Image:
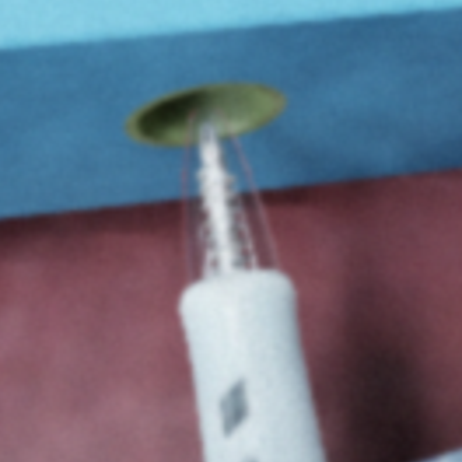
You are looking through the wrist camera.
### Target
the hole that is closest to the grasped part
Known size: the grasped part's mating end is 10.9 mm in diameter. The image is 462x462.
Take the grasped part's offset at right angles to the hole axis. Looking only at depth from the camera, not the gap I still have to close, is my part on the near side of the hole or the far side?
It's on the near side.
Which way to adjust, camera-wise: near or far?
Far.
